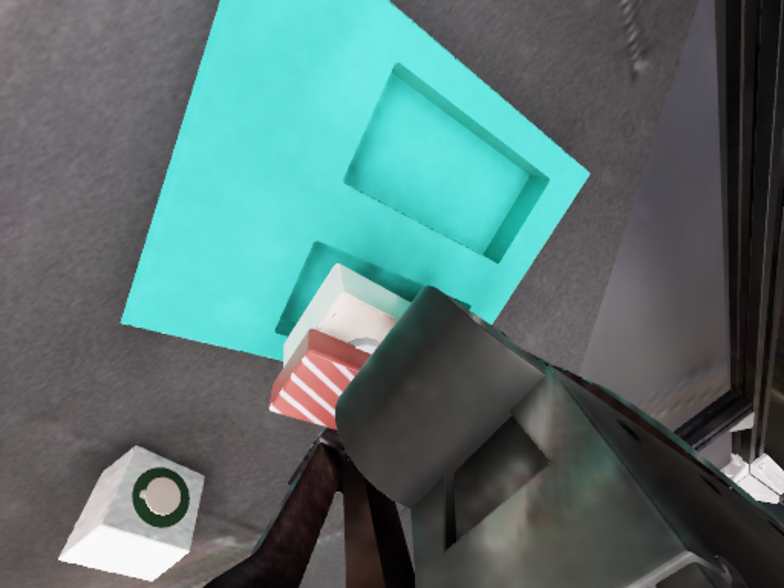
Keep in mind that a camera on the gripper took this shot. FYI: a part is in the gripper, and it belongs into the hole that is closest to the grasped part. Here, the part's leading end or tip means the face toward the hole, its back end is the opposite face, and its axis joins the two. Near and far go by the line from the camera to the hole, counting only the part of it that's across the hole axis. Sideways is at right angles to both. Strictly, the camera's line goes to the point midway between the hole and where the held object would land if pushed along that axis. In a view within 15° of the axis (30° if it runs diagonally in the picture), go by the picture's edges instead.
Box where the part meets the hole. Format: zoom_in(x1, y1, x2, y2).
zoom_in(200, 140, 520, 460)
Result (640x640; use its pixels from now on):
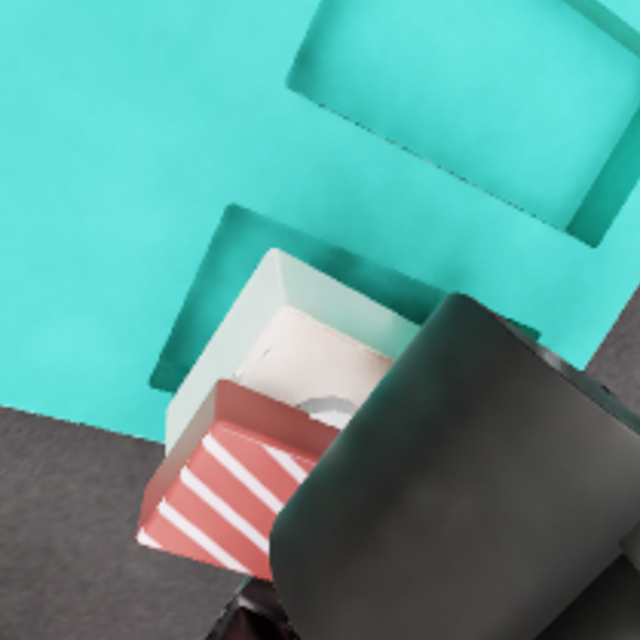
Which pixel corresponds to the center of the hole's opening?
(362, 357)
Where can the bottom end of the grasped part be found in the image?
(386, 406)
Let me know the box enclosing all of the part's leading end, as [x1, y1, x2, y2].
[176, 250, 572, 501]
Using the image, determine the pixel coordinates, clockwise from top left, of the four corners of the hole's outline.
(229, 200), (544, 332), (458, 470), (145, 386)
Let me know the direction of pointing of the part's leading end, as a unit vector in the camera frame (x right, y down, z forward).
[-0.19, -0.48, 0.86]
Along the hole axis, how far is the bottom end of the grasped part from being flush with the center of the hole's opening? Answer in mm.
12.0 mm
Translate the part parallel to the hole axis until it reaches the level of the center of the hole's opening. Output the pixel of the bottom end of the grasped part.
(368, 374)
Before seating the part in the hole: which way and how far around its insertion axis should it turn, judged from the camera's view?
counterclockwise 6°
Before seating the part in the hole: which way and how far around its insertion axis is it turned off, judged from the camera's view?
clockwise 6°
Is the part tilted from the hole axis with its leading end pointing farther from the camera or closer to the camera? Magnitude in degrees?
0°
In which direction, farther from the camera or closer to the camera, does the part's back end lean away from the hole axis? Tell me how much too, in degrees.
0°
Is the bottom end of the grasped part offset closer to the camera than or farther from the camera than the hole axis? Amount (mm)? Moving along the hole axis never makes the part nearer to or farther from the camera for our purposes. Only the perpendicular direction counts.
farther, 4.4 mm
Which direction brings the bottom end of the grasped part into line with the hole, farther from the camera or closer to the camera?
closer
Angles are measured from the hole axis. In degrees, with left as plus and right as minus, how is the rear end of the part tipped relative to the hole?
+7°
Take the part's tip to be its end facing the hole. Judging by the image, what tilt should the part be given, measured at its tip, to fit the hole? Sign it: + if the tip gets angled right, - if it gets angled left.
-7°
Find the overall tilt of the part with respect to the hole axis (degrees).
7°
